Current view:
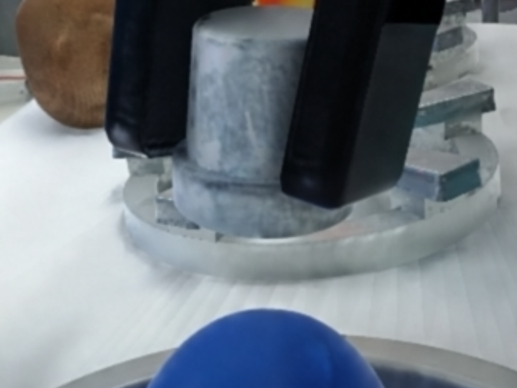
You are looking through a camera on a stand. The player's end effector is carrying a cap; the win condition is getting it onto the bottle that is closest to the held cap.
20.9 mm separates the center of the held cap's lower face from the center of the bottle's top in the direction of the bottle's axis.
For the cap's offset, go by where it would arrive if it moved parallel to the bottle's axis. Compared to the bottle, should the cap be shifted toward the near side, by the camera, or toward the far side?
Toward the near side, 1 mm.

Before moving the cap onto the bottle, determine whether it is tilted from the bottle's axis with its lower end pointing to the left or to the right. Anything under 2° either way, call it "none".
Left

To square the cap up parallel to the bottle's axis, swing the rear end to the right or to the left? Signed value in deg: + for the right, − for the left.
-7

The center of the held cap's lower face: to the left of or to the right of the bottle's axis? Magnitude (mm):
Right, 4 mm

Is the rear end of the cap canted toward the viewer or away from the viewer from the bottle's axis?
Toward

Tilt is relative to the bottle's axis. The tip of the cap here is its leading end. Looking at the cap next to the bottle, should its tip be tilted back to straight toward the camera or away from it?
Its tip should be tilted back toward the camera.

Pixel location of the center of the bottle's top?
(249, 332)

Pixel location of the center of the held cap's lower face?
(264, 197)

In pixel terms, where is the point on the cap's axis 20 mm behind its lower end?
(268, 56)

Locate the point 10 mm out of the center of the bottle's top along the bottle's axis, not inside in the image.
(242, 273)

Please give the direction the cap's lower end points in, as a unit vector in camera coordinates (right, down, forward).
[0.02, 0.86, 0.50]

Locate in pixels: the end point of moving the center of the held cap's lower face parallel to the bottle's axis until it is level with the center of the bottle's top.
(278, 325)
